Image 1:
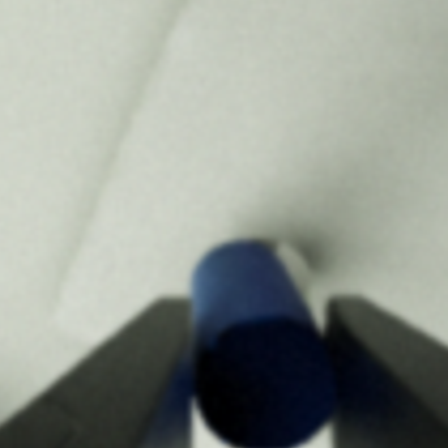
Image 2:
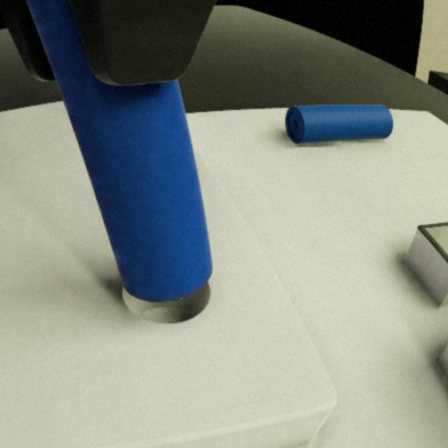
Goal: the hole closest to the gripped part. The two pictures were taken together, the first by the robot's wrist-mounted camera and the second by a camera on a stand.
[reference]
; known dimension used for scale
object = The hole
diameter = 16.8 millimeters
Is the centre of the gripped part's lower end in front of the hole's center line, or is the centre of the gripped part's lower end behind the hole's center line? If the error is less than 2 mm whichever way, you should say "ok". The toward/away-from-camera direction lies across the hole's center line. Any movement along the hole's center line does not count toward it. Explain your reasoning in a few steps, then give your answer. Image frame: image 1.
Image 1: leading end at (240, 289), hole at (262, 288)
Image 2: leading end at (167, 273), hole at (166, 289)
Let g be the gap along the axis, d the offset away from image 1's camera, and s the offset to the right in image 1
s ≈ -3.4 mm
In image 1 it looks 1.2 mm out along the axis: 0.32 g + 0.95 d + 0.03 s = 1.2
In image 2 it looks 2.8 mm out along the axis: 0.72 g + 0.24 d + 0.65 s = 2.8
Solving: g = 7.3 mm, d = -1.1 mm
=> ok

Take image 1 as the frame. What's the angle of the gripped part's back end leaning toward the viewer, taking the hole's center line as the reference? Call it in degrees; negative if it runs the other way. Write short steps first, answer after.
Leading end at (240, 289)
30 mm back along its center line: (254, 340)
If it were straight, that would be at (212, 360)
The difference has a component of 31.2 px toward the viewer
At about 7.16 px/mm, that's 31.2 / 7.16 = 4.4 mm
Its back end leans asin(4.4 / 30) = 8° that way, so its leading end points away from the viewer
=> 8

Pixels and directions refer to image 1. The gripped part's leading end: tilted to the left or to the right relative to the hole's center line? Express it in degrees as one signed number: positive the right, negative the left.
-8

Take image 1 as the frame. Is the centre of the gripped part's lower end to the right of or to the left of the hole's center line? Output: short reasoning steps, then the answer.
Leading end at (240, 289), hole at (262, 288)
Gap along the axis ≈ 7.5 mm
Pushed straight in, it lands at (245, 275)
Its miss has a component of 20.5 px to the left
Scale that way ≈ 5.99 px/mm
Offset = 20.5 / 5.99 = 3.4 mm
=> Left
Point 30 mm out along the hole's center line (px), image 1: (241, 355)
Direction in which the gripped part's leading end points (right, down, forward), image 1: [-0.02, -0.26, 0.97]
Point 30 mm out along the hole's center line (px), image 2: (165, 145)
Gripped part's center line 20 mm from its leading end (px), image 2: (142, 168)
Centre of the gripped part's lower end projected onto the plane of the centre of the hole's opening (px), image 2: (166, 303)

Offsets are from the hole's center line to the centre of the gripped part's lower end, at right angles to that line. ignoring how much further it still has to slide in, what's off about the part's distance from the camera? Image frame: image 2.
it's too close

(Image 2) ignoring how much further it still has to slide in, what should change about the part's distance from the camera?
make it farther

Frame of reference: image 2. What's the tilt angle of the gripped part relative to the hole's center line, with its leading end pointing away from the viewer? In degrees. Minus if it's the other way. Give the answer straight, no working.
-5
